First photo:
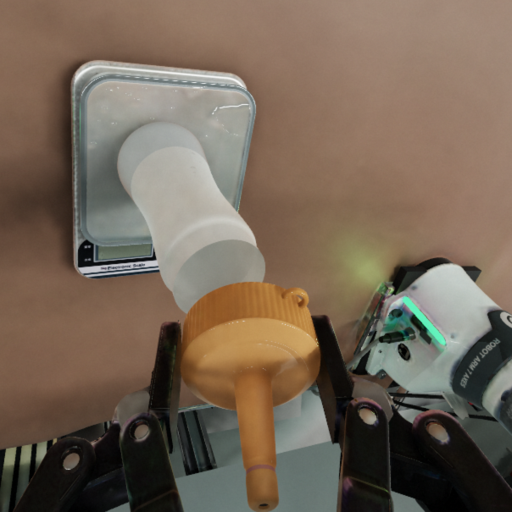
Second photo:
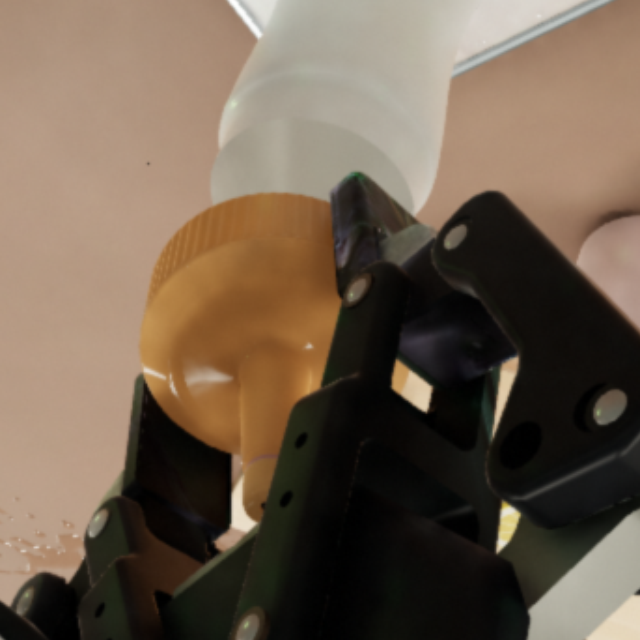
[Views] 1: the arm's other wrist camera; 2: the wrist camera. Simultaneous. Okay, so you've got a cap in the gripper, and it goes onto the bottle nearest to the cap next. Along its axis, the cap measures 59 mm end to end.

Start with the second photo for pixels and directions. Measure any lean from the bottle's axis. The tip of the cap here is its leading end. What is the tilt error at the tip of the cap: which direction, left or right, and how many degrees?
Left, 8°
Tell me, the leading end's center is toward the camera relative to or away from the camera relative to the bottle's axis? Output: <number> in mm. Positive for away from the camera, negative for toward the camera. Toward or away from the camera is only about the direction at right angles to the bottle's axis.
1
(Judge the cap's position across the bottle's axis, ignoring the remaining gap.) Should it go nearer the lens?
Yes
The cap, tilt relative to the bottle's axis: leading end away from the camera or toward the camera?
Away
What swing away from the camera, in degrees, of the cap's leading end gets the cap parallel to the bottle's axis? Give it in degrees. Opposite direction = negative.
-16
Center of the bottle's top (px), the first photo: (212, 264)
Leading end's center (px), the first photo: (247, 329)
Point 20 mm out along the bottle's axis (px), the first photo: (225, 290)
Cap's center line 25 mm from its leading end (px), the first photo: (253, 387)
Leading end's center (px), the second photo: (278, 308)
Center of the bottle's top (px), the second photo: (323, 167)
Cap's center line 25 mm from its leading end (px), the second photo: (275, 380)
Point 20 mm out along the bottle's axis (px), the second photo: (305, 223)
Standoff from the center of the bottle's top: 45 mm
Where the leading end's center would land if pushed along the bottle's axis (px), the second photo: (321, 170)
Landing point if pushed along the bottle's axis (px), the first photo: (214, 262)
